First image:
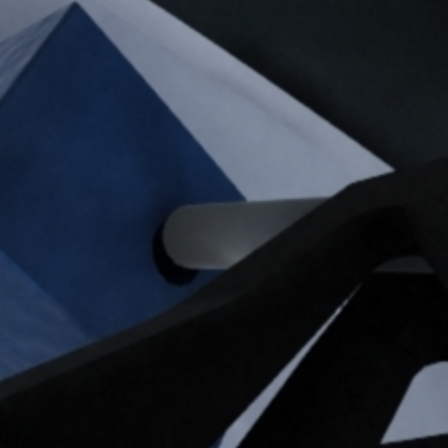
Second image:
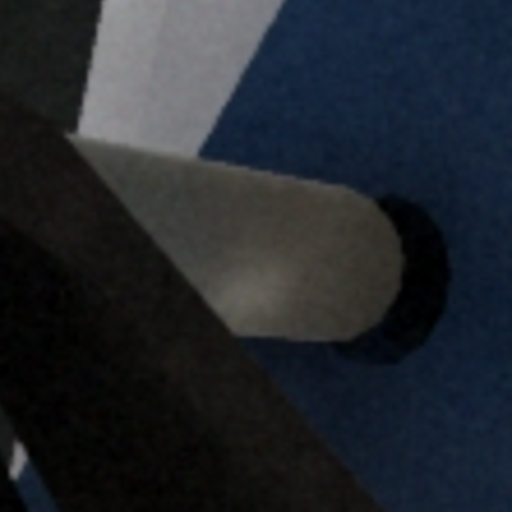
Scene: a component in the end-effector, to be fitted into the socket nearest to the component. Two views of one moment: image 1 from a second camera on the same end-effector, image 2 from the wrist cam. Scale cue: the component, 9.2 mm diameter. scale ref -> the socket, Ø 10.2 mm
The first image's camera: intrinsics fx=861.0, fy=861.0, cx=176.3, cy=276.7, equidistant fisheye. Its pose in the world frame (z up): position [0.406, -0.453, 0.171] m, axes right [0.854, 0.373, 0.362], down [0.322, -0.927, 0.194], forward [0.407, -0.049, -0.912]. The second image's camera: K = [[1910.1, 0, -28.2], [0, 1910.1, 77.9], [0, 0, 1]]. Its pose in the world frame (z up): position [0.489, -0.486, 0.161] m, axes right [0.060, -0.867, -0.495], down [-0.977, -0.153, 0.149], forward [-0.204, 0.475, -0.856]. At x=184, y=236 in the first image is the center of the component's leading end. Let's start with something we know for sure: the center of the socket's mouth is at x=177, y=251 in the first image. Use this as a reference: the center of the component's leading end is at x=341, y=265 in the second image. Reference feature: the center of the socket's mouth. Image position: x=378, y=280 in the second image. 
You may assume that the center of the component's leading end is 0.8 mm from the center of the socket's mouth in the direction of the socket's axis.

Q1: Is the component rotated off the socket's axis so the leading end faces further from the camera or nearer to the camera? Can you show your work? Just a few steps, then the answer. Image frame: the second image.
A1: If it were straight, the component would be seen about 41° from end-on
It's seen about 32° from end-on
Its tail end leans 41 - 32 = 9° nearer to the camera, so its leading end points further from the camera
Answer: Further
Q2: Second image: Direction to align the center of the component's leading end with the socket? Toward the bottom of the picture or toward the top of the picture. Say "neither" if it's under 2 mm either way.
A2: neither
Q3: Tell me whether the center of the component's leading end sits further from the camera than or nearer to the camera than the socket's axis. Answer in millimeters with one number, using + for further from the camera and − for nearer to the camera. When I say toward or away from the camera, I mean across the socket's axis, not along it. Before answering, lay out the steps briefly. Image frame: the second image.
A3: The second image: leading end at x=341, y=265, socket at x=378, y=280
The first image: leading end at x=184, y=236, socket at x=177, y=251
Let g be the gap along the axis, d the offset away from the second image's camera, and s the offset downward in the second image
s ≈ -0.3 mm
In the second image it looks 2.3 mm out along the axis: 0.64 g + 0.77 d = 2.3
In the first image it looks -2.0 mm across the axis (down is positive): -0.91 d - 0.42 s = -2.0
Solving: g = 0.8 mm, d = 2.3 mm
Answer: 2.3
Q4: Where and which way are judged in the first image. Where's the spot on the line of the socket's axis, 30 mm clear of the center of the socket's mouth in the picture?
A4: x=349, y=218
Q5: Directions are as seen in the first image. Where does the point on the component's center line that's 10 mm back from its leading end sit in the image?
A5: x=232, y=235
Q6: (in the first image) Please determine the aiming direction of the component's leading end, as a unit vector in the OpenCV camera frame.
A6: [-0.65, -0.02, 0.76]
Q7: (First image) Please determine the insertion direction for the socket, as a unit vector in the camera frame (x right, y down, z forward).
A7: [-0.71, 0.12, 0.69]
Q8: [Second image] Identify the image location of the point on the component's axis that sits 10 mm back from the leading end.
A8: x=245, y=251
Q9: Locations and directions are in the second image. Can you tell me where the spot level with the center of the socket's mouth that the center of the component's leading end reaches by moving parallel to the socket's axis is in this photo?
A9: x=349, y=267
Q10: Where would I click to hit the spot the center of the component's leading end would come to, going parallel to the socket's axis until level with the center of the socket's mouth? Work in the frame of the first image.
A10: x=180, y=237
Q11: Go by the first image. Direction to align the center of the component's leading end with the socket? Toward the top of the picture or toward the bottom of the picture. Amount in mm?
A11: 2.0 mm down
